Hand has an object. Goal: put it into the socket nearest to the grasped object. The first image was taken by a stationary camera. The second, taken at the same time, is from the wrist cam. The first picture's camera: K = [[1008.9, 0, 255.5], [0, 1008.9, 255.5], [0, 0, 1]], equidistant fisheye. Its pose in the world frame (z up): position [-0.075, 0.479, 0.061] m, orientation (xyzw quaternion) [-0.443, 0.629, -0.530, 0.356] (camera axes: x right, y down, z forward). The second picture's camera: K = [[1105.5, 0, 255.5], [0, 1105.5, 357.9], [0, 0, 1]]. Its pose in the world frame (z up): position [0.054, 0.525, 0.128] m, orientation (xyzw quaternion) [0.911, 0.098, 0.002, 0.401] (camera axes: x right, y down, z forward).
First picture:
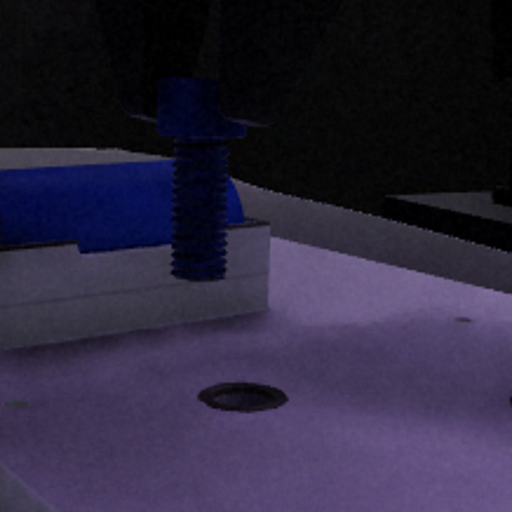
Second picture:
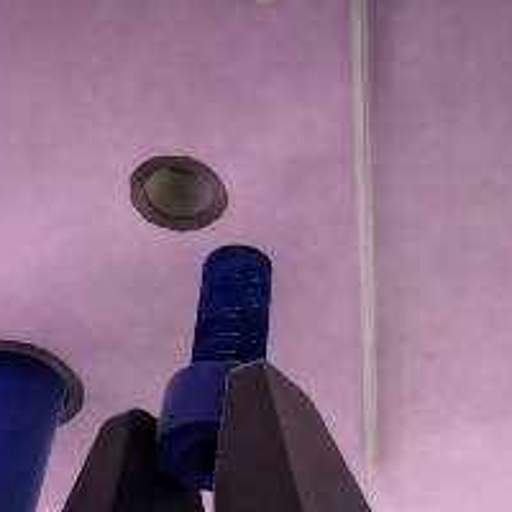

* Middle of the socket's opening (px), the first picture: (243, 396)
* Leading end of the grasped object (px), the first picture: (198, 276)
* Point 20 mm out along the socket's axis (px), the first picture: (245, 257)
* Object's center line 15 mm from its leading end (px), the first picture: (202, 173)
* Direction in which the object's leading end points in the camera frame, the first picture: [-0.05, 0.98, 0.17]
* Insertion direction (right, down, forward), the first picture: [-0.02, 0.98, 0.19]
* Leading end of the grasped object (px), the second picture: (238, 266)
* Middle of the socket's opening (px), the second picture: (177, 194)
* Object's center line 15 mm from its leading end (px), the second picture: (226, 361)
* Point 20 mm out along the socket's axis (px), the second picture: (156, 301)
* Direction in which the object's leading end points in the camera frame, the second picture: [0.07, -0.75, 0.66]
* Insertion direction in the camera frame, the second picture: [0.08, -0.73, 0.68]
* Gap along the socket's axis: 15.8 mm
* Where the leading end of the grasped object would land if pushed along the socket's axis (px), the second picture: (248, 183)
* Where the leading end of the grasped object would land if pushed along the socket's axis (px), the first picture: (197, 380)
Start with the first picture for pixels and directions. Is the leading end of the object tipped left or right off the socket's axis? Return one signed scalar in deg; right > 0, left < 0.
-1
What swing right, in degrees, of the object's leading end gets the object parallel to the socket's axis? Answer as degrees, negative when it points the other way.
1
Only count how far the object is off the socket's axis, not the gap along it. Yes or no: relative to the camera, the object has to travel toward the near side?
Yes
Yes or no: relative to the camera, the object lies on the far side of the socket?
Yes
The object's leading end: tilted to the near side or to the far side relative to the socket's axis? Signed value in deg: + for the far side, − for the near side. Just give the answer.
-1
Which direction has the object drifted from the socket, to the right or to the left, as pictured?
It has drifted to the left.
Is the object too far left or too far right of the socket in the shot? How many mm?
Left, 6.6 mm
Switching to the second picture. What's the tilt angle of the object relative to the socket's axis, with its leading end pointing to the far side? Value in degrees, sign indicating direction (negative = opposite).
-2
